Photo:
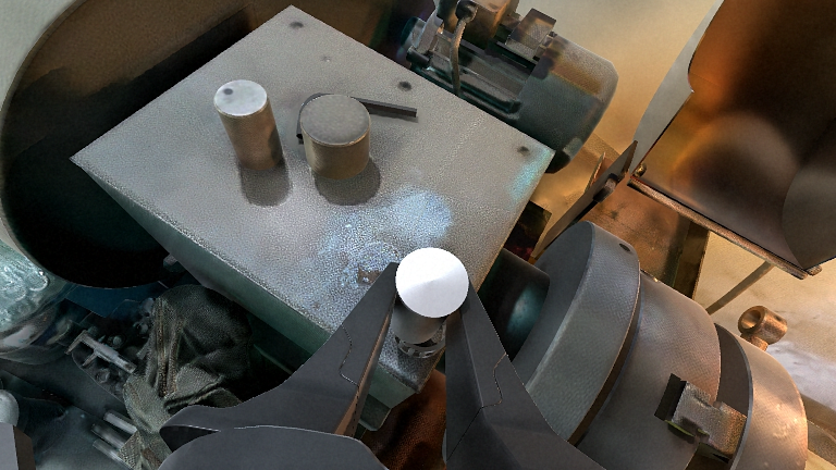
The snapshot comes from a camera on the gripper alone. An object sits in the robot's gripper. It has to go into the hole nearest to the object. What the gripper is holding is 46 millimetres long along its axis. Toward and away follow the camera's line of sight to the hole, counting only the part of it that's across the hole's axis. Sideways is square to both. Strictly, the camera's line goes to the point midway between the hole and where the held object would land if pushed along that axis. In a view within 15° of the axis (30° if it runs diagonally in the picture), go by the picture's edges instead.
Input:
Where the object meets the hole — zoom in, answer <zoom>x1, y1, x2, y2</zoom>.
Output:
<zoom>340, 260, 480, 400</zoom>
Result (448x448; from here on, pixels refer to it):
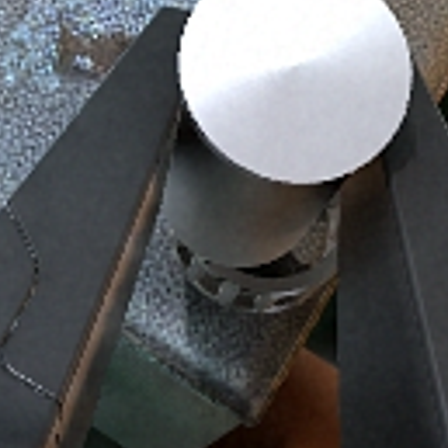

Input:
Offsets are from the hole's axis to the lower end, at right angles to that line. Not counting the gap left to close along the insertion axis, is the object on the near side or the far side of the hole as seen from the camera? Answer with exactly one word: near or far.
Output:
near

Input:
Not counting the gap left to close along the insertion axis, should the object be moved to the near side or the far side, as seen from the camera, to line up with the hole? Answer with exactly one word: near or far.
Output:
far

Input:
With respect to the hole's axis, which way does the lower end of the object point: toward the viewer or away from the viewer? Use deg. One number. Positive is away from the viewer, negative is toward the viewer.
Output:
1

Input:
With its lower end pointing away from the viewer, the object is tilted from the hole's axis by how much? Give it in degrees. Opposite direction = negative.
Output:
1

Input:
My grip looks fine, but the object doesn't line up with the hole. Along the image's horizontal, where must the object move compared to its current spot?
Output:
To the right of it.

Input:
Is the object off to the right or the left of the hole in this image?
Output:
The left

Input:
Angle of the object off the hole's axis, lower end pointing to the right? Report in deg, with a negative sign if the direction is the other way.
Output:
1
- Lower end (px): (238, 187)
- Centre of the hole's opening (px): (270, 198)
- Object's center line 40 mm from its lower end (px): (287, 85)
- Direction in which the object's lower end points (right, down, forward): [-0.12, 0.44, 0.89]
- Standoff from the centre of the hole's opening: 6 mm
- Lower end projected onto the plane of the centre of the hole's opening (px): (232, 200)
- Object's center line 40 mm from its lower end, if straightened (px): (294, 80)
